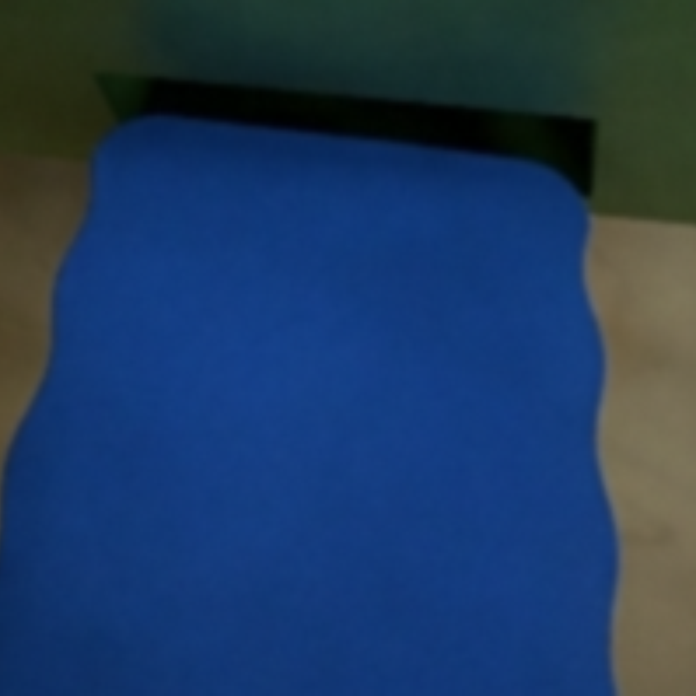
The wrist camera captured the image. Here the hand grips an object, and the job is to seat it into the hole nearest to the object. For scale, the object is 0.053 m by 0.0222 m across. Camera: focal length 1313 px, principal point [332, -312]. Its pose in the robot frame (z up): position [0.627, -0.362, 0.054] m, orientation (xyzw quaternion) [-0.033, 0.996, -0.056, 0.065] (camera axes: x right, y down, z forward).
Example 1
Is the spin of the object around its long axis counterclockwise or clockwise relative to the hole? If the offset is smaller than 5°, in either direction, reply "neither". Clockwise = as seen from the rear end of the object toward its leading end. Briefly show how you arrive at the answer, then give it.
Across its leading end, its midline runs from [135, 167] to [550, 223]
Matched to the hole, that would run from [136, 183] to [553, 207]
So it's rolled about 7° clockwise
Answer: Clockwise

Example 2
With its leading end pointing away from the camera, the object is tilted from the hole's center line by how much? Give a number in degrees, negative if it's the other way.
18

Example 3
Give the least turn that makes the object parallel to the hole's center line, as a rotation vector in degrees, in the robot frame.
[-17, 1, -2]

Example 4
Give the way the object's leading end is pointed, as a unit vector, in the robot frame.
[0.04, -0.64, -0.77]

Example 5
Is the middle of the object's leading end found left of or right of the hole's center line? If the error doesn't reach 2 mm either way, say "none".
none

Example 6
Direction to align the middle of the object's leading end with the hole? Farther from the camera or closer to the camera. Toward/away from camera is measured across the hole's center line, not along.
Closer

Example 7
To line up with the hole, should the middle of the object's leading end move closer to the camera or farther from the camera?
Closer

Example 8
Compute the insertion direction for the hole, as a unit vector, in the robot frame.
[0.00, -0.84, -0.54]

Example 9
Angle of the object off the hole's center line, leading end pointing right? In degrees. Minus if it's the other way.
-1
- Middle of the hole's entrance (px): [349, 136]
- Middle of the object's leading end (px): [341, 195]
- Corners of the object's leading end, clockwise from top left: [133, 103], [567, 161], [534, 281], [135, 226]
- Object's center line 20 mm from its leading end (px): [322, 370]
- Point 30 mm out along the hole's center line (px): [311, 443]
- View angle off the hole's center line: 70°
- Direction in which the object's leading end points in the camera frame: [0.10, -0.55, 0.83]
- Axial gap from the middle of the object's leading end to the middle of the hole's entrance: 4.6 mm
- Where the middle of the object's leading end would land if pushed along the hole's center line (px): [346, 154]
